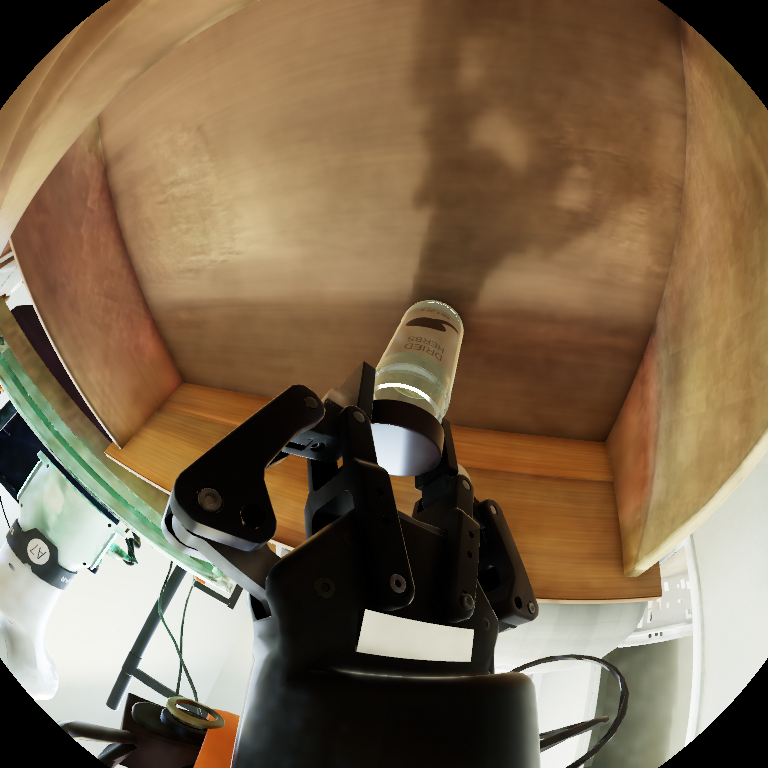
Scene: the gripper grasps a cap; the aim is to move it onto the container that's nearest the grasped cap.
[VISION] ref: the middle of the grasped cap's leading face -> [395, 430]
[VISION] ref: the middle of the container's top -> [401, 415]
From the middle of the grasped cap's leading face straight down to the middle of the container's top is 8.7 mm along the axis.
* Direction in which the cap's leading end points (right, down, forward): [0.20, -0.72, 0.67]
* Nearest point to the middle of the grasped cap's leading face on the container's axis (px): [396, 428]

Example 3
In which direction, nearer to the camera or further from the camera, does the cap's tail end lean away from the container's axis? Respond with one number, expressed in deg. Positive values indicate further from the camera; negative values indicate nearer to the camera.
6

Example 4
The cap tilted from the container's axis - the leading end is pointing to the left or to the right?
Left
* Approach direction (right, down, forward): [0.29, -0.62, 0.73]
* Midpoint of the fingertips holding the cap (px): [395, 402]
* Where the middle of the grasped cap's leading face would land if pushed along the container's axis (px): [400, 417]
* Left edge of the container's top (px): [362, 401]
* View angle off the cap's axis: 56°
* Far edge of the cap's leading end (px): [387, 453]

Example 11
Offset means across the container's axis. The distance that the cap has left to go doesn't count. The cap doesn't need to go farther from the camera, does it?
No, it doesn't.

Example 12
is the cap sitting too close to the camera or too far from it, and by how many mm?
too far from the camera, 1.5 mm
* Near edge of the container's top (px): [411, 386]
